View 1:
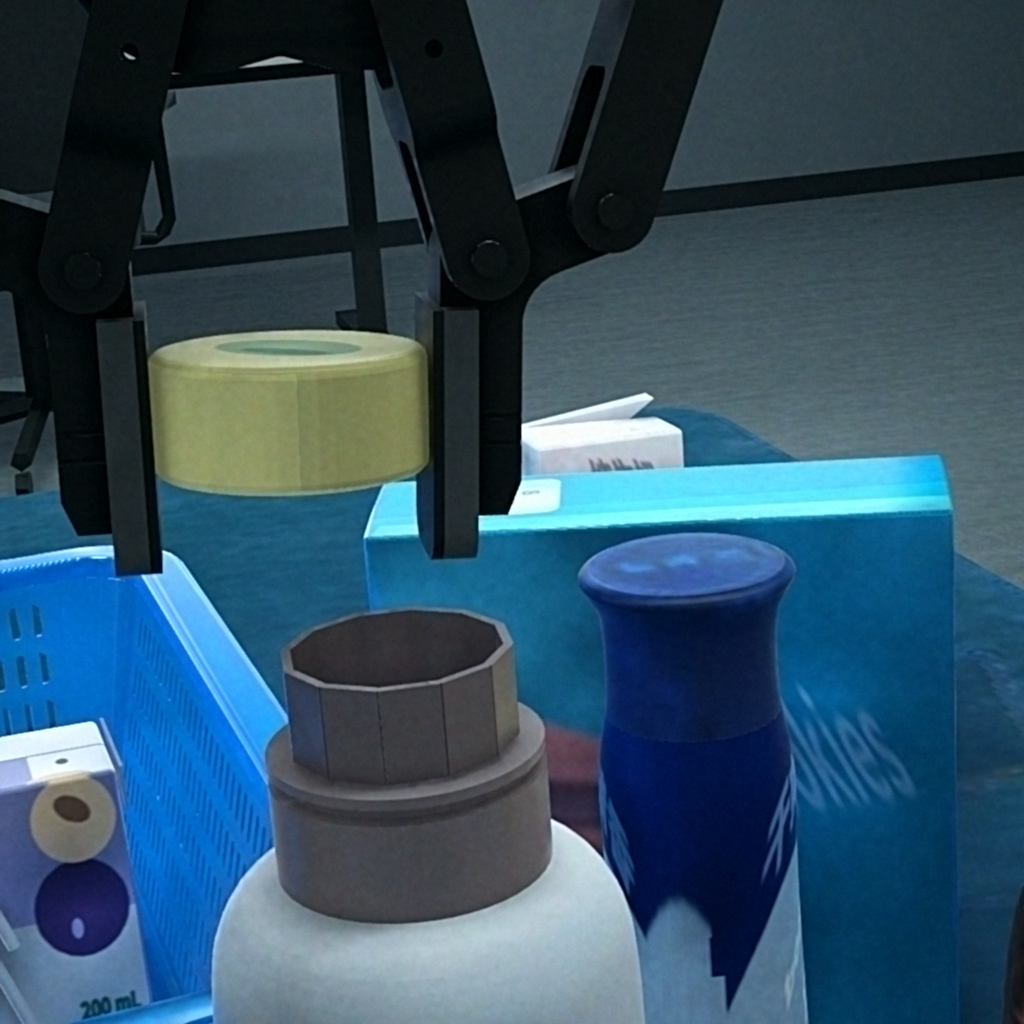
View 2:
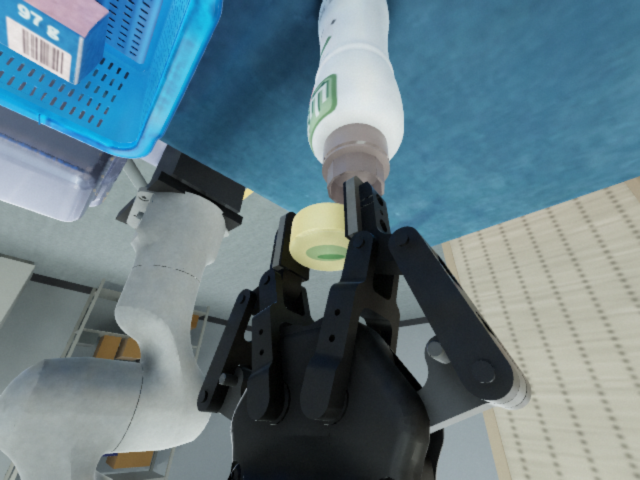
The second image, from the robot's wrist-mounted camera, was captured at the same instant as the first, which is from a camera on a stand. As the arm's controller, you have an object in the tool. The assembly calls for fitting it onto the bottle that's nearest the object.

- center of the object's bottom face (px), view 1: [292, 469]
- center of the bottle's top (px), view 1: [395, 646]
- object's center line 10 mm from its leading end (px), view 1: [290, 401]
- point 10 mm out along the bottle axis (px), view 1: [389, 582]
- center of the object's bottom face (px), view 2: [328, 226]
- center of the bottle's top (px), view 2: [355, 190]
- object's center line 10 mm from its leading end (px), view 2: [328, 240]
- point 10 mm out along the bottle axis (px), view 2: [355, 204]
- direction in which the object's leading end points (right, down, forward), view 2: [0.04, -0.81, 0.58]
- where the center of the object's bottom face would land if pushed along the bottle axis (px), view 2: [330, 189]
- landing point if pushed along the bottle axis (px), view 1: [310, 634]
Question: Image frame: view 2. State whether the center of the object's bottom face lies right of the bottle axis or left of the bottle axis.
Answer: left
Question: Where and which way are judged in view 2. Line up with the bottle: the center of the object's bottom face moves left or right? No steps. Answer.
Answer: right
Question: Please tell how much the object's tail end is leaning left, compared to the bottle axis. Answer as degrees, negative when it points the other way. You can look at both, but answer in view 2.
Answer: -1
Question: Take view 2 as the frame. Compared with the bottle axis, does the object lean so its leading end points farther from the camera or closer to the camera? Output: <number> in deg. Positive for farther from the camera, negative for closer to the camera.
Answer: 5
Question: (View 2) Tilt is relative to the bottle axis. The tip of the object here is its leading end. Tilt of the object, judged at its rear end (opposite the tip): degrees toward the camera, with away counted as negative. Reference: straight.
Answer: 5°
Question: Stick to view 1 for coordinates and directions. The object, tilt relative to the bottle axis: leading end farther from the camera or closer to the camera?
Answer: closer
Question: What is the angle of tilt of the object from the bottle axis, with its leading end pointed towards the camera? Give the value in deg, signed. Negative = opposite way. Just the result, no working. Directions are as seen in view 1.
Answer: 4
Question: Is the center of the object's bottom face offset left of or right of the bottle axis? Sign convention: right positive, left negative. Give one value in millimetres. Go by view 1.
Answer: -12
